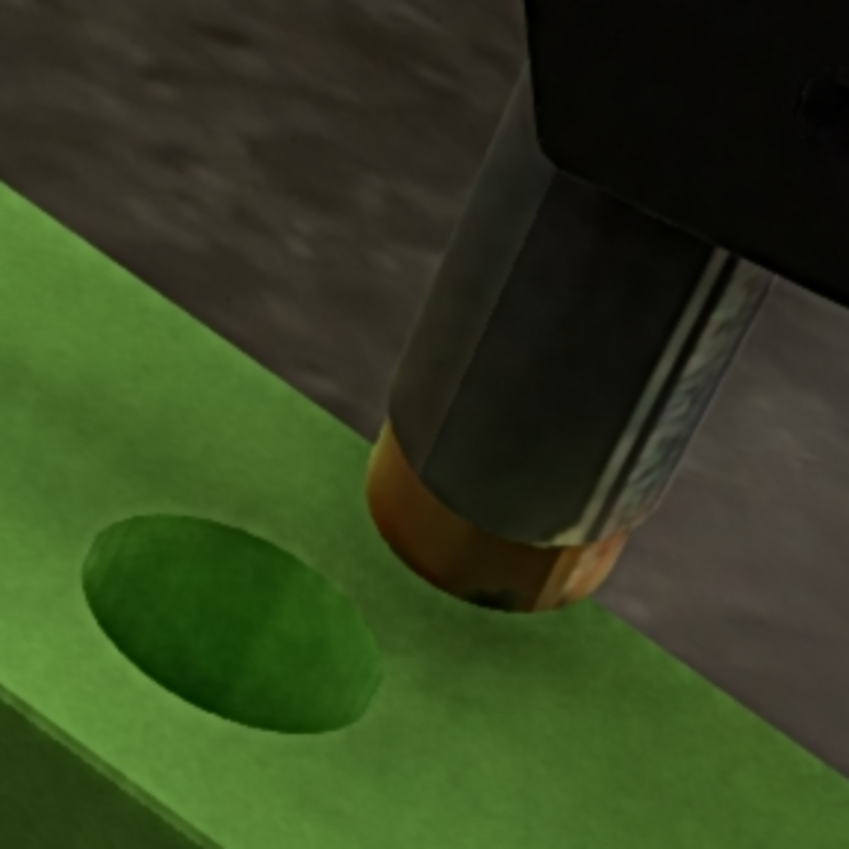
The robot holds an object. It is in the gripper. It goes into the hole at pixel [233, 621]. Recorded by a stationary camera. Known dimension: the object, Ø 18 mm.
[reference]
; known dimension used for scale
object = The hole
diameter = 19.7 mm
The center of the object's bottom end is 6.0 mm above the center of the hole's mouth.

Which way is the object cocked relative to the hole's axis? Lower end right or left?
Right
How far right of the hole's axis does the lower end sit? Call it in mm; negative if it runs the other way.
10.7
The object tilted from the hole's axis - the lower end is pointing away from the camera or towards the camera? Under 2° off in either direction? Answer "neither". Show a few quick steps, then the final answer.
If it were straight, the object would be seen about 60° from end-on
It's seen about 45° from end-on
Its back end leans 60 - 45 = 15° towards the camera, so its lower end points away from the camera
Final answer: Away
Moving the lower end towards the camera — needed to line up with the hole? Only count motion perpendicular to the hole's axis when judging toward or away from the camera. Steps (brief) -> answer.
Lower end at [490, 514], hole at [233, 621]
Gap along the axis ≈ 6.0 mm
Pushed straight in, it lands at [449, 586]
Its miss has a component of 133.6 px away from the camera
Scale that way ≈ 8.71 px/mm
Offset = 133.6 / 8.71 = 15.3 mm
Final answer: Yes
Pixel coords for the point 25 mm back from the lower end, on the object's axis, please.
[622, 235]
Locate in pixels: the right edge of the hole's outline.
[378, 699]
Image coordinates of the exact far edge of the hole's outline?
[277, 545]
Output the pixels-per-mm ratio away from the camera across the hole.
9.1
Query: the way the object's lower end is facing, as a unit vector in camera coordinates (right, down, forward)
[-0.23, 0.58, 0.78]
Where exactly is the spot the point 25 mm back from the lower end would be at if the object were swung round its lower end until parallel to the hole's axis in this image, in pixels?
[670, 191]
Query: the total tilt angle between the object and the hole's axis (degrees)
15°
